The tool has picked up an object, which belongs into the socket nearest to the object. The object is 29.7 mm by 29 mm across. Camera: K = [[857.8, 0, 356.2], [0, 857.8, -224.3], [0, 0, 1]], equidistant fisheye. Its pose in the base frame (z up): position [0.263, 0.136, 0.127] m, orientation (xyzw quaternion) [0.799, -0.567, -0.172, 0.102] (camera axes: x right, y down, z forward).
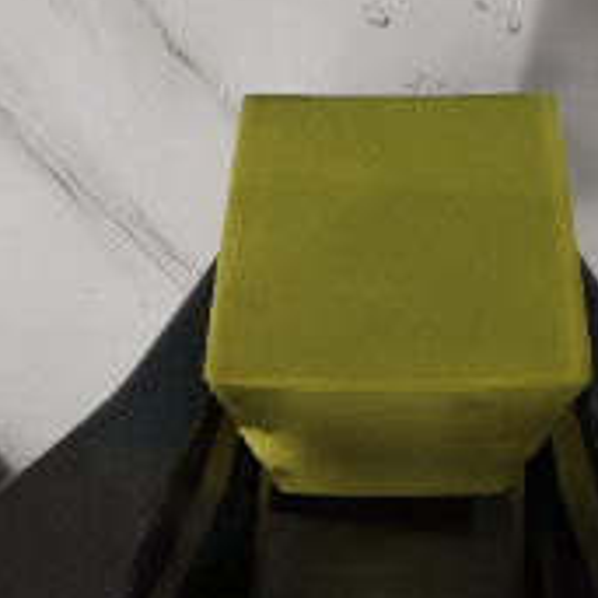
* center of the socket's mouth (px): (373, 430)
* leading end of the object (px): (394, 401)
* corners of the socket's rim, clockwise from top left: (286, 333), (492, 353), (477, 535), (238, 505)
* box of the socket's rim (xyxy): [238, 333, 492, 535]
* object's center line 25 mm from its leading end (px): (395, 348)
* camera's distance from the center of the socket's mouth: 13.7 cm
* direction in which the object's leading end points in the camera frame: [0.03, 0.84, 0.55]
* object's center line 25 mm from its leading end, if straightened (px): (395, 308)

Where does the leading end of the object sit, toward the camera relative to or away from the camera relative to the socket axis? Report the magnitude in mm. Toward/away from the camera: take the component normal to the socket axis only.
0 mm

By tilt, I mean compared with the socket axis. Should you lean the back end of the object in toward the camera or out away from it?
away

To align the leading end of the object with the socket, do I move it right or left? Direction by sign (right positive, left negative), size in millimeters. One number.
-3

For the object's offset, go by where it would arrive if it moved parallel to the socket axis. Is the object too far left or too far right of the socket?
right

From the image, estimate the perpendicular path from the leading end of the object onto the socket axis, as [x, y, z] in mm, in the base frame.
[-0.9, 2.7, 0.6]

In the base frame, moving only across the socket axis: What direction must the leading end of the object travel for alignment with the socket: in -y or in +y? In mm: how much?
3 mm +y

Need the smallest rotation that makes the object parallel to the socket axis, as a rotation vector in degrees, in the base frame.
[-4, 12, 2]

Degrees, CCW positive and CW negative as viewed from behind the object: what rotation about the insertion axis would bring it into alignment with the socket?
-7°

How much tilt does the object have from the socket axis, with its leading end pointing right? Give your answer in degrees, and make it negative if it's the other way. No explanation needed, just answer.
0
